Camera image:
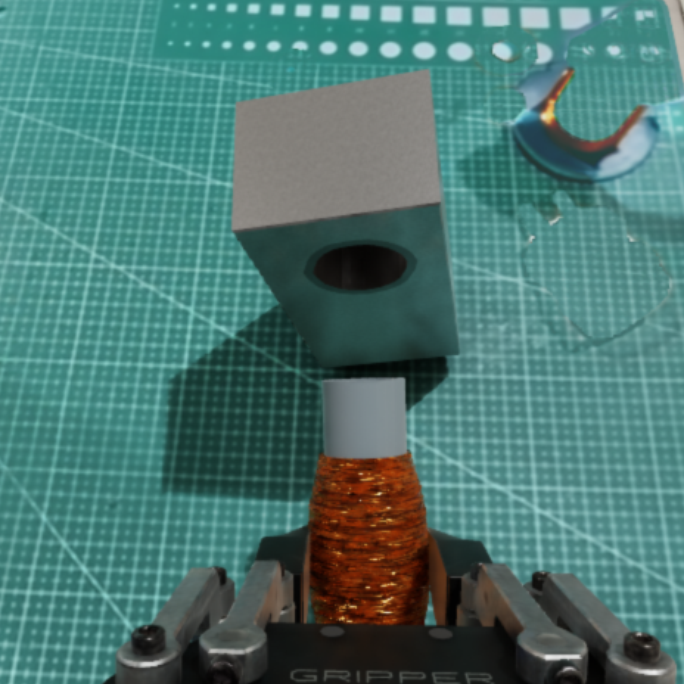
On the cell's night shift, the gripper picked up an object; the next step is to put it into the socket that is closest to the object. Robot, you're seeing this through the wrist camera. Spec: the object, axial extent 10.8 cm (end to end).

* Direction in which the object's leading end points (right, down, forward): [-0.03, -1.00, -0.02]
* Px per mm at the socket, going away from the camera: 1.5
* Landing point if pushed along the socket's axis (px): (358, 268)
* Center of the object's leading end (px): (363, 379)
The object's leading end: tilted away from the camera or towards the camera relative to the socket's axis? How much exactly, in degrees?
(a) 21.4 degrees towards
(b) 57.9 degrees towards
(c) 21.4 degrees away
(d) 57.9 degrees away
a
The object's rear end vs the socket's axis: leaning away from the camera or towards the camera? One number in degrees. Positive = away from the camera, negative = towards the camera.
21.4
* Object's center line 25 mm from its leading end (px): (365, 462)
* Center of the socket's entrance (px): (360, 268)
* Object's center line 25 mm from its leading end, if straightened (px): (366, 461)
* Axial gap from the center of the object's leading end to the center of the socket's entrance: 37.3 mm
